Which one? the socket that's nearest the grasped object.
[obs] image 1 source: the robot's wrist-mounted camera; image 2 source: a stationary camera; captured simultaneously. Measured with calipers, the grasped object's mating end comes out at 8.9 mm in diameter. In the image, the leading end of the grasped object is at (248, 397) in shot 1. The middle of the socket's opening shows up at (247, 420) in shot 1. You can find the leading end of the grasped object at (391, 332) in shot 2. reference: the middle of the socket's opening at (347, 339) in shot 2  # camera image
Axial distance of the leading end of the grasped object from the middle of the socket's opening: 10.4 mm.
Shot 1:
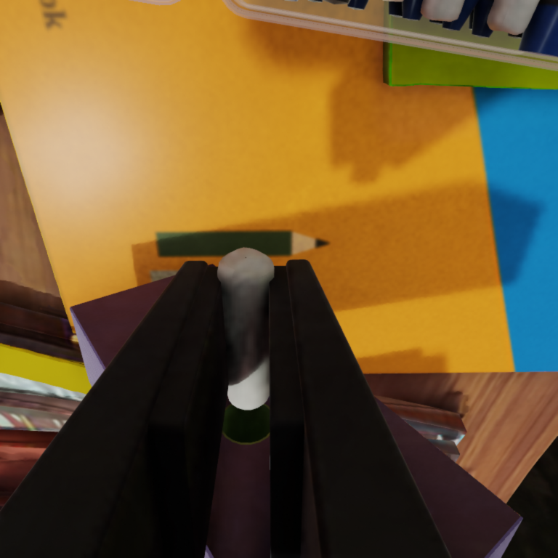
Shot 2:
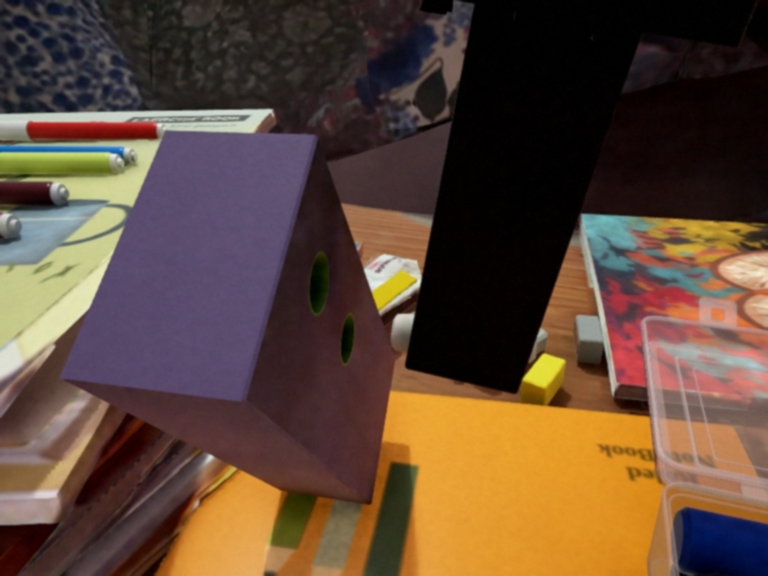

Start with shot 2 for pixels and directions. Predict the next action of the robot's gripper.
Move the grasped object 2.6 mm down in the image and 2.2 mm away from the camera. Then guide it straight in.

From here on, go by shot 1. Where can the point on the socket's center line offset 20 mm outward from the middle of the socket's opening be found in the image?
(246, 349)

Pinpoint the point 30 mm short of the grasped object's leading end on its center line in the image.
(246, 267)

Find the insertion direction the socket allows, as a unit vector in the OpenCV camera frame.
[-0.03, 0.86, 0.51]

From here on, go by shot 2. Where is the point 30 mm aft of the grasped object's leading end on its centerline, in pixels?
(528, 342)

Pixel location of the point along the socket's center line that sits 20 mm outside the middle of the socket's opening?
(433, 348)

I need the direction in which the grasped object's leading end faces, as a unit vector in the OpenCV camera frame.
[-0.98, -0.06, 0.20]

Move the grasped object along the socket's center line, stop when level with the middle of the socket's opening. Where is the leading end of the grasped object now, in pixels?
(346, 327)

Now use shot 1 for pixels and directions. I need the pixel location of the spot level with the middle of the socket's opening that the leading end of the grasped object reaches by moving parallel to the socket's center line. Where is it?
(248, 433)

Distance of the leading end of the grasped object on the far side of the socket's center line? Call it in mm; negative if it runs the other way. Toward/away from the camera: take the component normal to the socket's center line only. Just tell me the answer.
-3.4

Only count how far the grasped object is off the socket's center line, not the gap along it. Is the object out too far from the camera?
No
